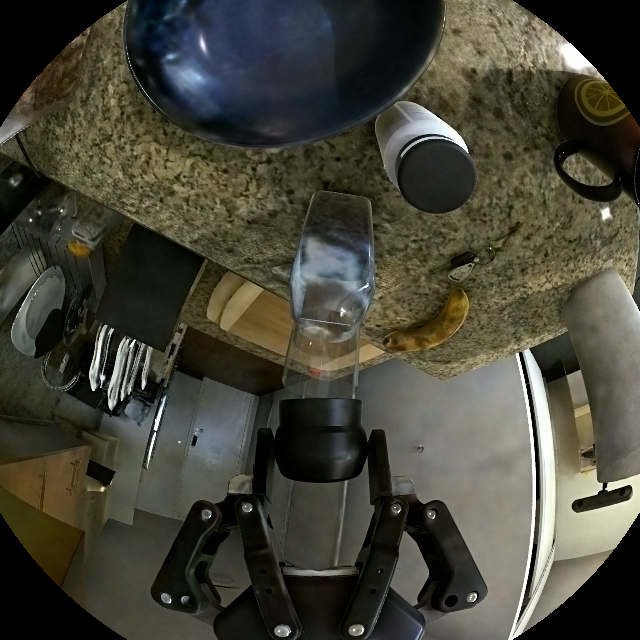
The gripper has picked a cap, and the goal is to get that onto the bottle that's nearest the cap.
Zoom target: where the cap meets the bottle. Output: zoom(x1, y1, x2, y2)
zoom(280, 360, 420, 500)
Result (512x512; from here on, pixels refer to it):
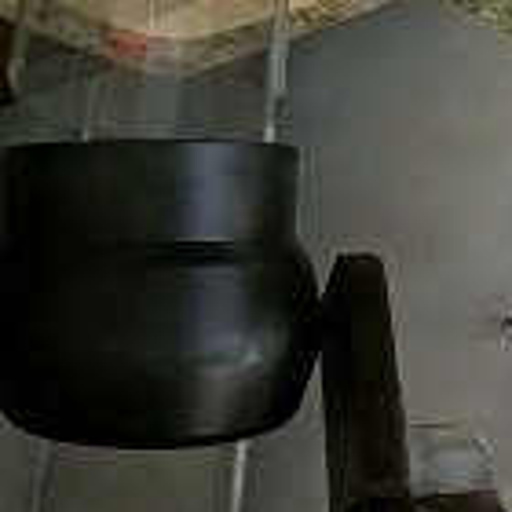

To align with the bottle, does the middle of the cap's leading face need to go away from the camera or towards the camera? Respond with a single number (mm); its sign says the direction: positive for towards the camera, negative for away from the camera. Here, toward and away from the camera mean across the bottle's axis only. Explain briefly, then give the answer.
Leading end at (148, 153), bottle at (142, 105)
Gap along the axis ≈ 7.7 mm
Pushed straight on, it lands at (153, 107)
Its miss has a component of 1.3 px away from the camera
Scale that way ≈ 1.97 px/mm
Offset = 1.3 / 1.97 = 0.7 mm
Answer: 0.7

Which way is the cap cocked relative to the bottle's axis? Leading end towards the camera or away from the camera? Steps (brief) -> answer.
If it were straight, the cap would be seen about 75° from end-on
It's seen about 85° from end-on
Its rear end leans 85 - 75 = 10° away from the camera, so its leading end points towards the camera
Answer: towards

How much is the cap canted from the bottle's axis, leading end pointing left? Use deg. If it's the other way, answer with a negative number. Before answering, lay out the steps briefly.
Leading end at (148, 153)
30 mm back along its center line: (149, 344)
If it were straight, that would be at (125, 343)
The difference has a component of 24.6 px right
At about 6.75 px/mm, that's 24.6 / 6.75 = 3.6 mm
Its rear end leans asin(3.6 / 30) = 7° that way, so its leading end points left
Answer: 7
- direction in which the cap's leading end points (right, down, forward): [0.00, -0.92, 0.39]
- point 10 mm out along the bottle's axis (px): (135, 165)
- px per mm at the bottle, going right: 6.4
